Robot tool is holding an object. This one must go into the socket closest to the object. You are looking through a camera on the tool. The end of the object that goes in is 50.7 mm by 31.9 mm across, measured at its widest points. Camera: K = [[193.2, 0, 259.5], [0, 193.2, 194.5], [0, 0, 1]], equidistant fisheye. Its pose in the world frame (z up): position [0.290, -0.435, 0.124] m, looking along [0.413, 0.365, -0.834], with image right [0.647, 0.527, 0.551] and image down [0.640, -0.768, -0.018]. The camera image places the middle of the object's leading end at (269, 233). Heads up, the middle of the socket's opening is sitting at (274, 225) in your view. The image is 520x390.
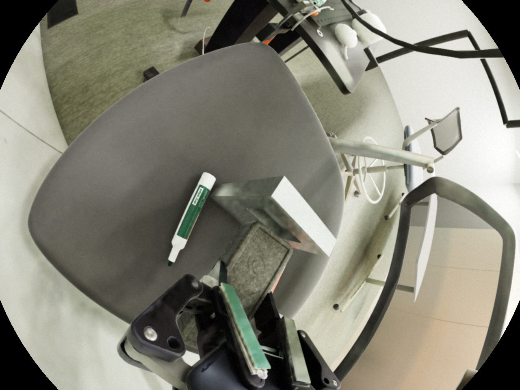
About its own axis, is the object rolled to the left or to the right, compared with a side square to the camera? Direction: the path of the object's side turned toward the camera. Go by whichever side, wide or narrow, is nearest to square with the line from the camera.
Right
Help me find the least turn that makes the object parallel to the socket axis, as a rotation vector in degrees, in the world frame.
[2, 0, 0]
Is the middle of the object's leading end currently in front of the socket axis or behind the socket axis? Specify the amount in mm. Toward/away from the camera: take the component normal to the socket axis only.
Can't tell exactly from this view: somewhere between 2.0 mm in front and 13.0 mm behind. A closer look or another angle would help.
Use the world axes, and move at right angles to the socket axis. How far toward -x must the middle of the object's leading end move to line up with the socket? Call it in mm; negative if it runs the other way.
+0.8
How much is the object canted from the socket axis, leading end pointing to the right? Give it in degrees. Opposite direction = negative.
-1
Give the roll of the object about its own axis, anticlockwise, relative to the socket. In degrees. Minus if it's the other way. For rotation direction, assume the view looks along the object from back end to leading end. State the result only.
+11
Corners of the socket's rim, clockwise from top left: (245, 207), (267, 209), (302, 243), (278, 237)
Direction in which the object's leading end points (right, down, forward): [0.51, -0.77, 0.39]
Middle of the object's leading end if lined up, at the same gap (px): (269, 233)
